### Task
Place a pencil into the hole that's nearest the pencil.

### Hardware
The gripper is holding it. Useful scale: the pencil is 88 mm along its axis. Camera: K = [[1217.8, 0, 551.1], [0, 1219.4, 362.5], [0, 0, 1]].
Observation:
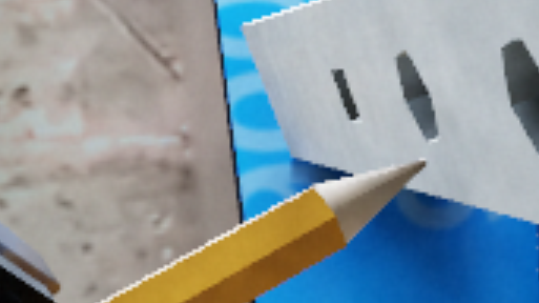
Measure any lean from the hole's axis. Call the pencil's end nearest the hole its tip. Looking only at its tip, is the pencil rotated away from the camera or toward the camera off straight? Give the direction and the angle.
Away from the camera, 4°
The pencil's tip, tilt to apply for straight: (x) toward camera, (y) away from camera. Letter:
x
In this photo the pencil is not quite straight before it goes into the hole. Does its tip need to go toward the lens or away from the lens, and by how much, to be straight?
Toward the lens, 4°
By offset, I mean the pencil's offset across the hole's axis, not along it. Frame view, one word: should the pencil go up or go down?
up
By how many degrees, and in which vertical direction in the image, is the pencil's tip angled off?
7° up
